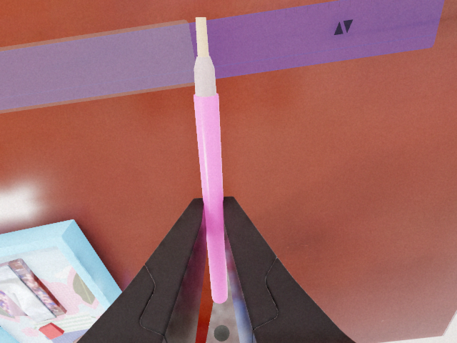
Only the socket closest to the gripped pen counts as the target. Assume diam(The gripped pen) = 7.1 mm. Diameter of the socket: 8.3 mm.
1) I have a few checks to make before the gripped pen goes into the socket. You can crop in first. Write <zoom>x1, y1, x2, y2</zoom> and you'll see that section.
<zoom>140, 193, 290, 343</zoom>
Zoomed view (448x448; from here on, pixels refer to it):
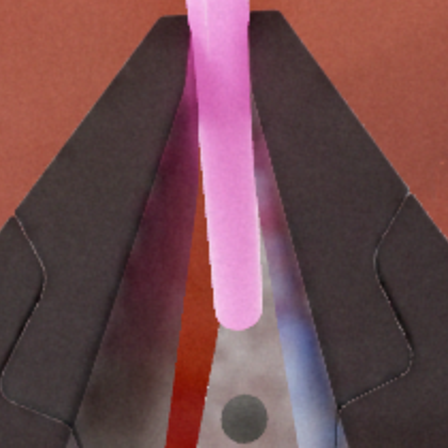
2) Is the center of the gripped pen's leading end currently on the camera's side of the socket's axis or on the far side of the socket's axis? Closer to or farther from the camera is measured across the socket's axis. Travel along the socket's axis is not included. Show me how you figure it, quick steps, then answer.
Leading end at [238, 308], socket at [244, 418]
Gap along the axis ≈ 34.4 mm
Pushed straight in, it lands at [244, 434]
Its miss has a component of 15.7 px towards the camera
Scale that way ≈ 5.99 px/mm
Offset = 15.7 / 5.99 = 2.6 mm
Final answer: Camera's side
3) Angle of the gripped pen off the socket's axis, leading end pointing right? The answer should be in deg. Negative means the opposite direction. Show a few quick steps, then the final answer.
Leading end at [238, 308]
50 mm back along its center line: [220, 38]
If it were straight, that would be at [226, 42]
The difference has a component of 6.0 px left
At about 8.35 px/mm, that's 6.0 / 8.35 = 0.7 mm
Its tail end leans asin(0.7 / 50) = 1° that way, so its leading end points right
Final answer: 1
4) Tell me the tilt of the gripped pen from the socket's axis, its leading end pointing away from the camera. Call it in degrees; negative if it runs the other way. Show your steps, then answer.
Leading end at [238, 308]
50 mm back along its center line: [220, 38]
If it were straight, that would be at [226, 42]
The difference has a component of 4.6 px away from the camera
At about 5.04 px/mm, that's 4.6 / 5.04 = 0.9 mm
Its tail end leans asin(0.9 / 50) = 1° that way, so its leading end points towards the camera
Final answer: -1
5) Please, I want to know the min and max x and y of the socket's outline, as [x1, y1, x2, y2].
[220, 394, 267, 443]
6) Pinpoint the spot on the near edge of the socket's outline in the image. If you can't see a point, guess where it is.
[245, 443]
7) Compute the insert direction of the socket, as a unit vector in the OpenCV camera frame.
[0.01, 0.87, 0.49]
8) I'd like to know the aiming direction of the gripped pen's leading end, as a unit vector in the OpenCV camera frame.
[0.03, 0.88, 0.47]
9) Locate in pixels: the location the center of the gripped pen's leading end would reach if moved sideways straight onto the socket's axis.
[238, 292]
